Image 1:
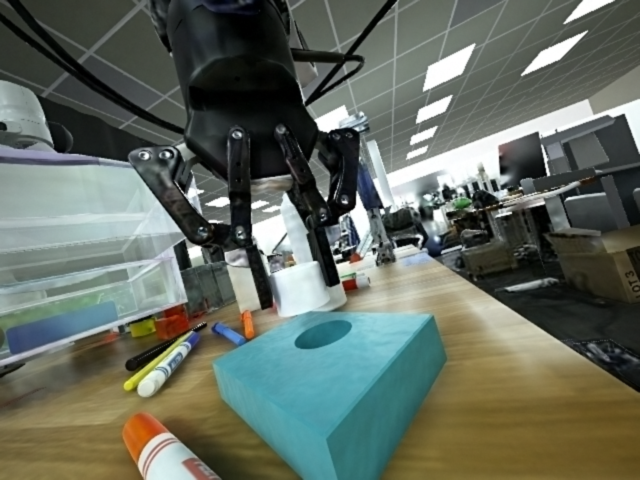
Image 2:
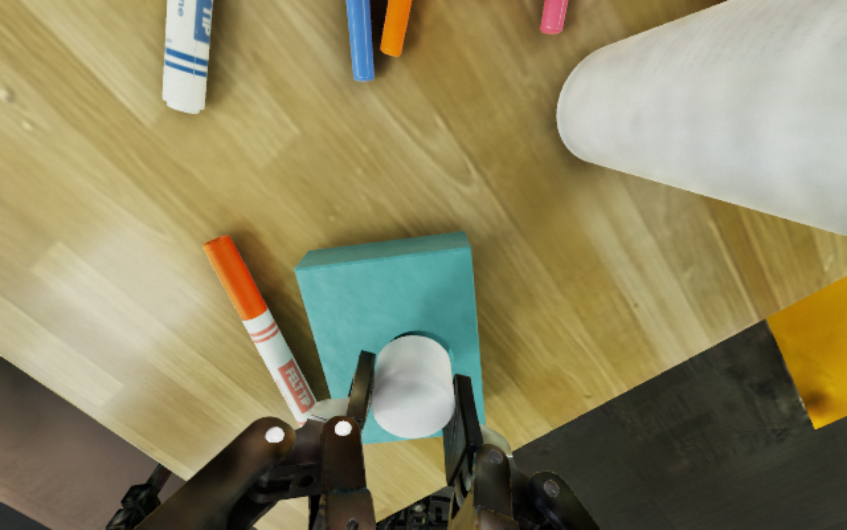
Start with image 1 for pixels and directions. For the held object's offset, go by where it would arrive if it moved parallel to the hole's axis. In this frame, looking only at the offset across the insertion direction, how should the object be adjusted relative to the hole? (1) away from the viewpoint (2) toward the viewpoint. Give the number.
2

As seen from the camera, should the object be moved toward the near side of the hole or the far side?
near

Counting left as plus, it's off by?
6.4 mm

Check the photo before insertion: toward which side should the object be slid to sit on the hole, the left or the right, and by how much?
The right, 6.4 mm
